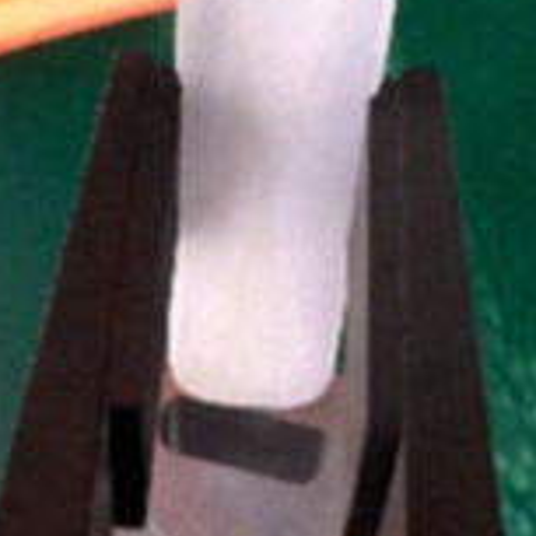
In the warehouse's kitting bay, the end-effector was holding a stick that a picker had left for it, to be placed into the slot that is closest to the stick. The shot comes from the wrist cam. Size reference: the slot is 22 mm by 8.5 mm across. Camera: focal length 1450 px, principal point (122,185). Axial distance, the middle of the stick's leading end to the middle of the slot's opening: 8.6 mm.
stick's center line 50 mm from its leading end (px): (274,107)

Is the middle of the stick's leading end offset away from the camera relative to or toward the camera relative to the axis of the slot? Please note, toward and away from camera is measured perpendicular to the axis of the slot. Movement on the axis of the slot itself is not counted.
away

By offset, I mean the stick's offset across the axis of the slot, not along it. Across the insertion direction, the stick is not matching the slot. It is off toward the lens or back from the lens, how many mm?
Back from the lens, 2.6 mm.

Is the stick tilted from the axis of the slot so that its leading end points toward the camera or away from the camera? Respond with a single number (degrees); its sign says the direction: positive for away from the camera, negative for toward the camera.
-7.4

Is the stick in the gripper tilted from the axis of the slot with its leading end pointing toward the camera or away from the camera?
toward
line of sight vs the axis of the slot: 26.2°

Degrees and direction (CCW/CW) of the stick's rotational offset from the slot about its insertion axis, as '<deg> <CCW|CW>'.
11.2 CCW
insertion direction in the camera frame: [0.04, 0.59, 0.81]
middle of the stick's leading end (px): (248,391)
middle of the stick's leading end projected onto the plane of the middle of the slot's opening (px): (246,422)

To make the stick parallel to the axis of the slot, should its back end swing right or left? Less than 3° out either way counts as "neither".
neither
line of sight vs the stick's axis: 35.5°
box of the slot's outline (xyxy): [159, 396, 326, 483]
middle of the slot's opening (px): (241,439)
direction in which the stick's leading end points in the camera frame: [0.01, 0.69, 0.73]
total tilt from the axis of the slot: 7.5°
